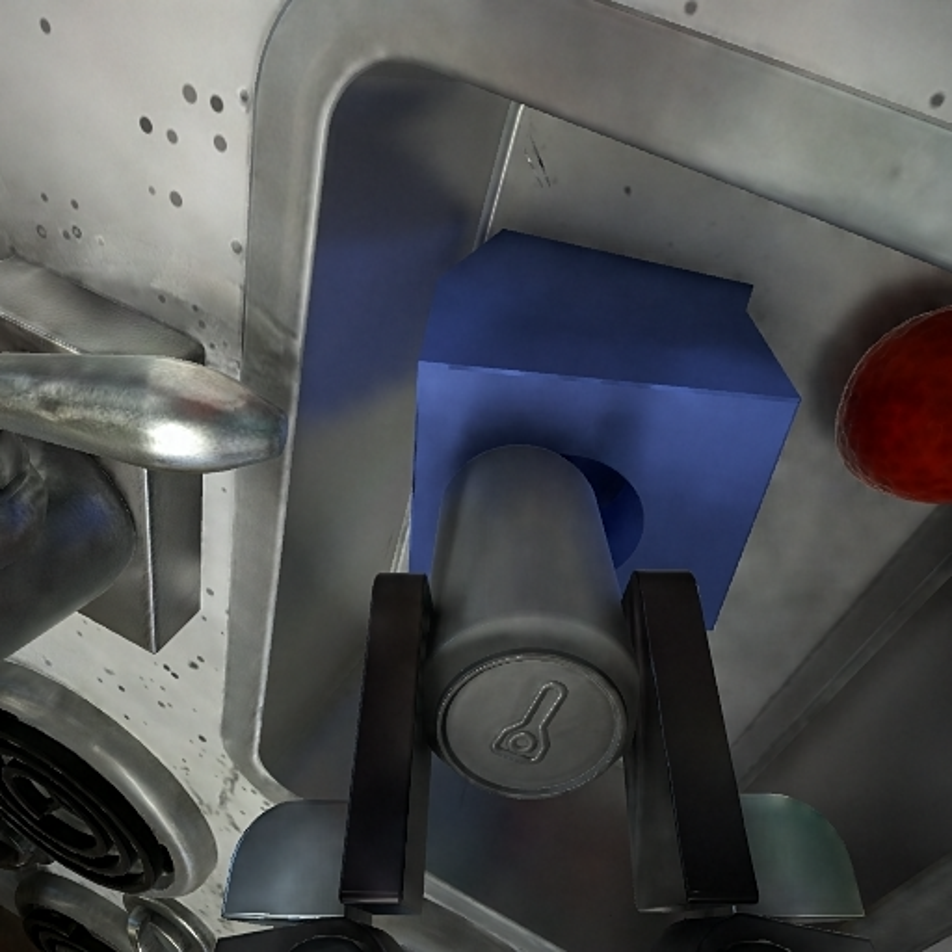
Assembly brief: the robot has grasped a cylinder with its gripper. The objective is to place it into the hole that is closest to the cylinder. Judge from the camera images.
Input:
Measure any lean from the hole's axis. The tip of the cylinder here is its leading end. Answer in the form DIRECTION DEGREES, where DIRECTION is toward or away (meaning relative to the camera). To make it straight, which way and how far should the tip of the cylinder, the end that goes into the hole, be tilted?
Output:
toward 9.3
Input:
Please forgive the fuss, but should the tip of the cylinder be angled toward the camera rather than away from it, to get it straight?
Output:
Yes
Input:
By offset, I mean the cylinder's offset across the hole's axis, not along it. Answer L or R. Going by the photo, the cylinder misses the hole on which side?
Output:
L
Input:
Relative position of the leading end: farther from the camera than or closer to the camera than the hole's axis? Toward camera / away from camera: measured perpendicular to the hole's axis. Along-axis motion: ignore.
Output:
closer
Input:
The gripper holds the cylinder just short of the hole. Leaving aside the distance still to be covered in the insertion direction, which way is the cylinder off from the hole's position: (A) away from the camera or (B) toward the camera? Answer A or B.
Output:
B
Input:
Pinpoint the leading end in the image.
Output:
[517, 512]
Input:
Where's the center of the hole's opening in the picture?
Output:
[557, 525]
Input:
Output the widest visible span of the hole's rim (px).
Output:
171 px
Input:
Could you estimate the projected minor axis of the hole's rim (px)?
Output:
133 px
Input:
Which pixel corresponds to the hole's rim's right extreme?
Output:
[644, 522]
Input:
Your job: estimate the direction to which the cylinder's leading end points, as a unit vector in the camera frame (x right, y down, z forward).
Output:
[0.02, -0.43, 0.90]
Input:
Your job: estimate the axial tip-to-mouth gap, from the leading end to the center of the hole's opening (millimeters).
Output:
5.0 mm
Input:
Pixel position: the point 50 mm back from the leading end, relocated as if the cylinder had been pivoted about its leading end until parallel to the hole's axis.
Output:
[518, 749]
